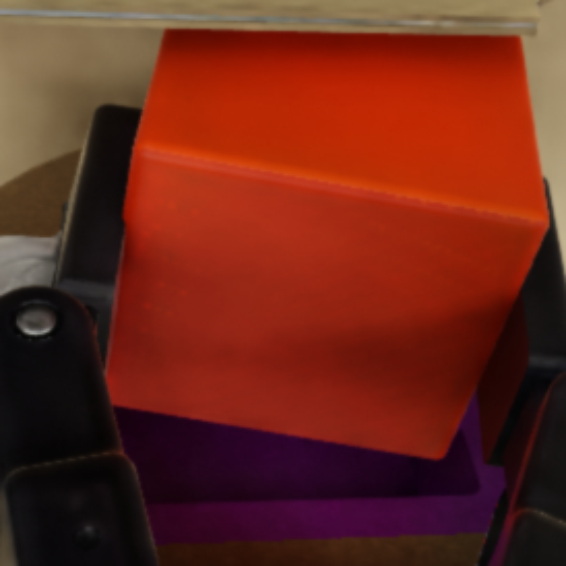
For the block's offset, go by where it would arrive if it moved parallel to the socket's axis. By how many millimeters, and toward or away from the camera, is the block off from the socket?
5.4 mm away from the camera.

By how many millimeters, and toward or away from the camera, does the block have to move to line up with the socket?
5.4 mm toward the camera.

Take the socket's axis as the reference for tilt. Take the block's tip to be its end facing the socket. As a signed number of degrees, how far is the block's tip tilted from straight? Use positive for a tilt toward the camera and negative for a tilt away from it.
-3°

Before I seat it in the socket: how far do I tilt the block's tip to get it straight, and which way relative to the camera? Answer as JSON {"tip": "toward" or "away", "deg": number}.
{"tip": "toward", "deg": 3}

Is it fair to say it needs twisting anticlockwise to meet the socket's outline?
Yes

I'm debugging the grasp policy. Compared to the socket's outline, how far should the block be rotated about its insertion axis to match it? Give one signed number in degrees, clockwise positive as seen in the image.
-12°
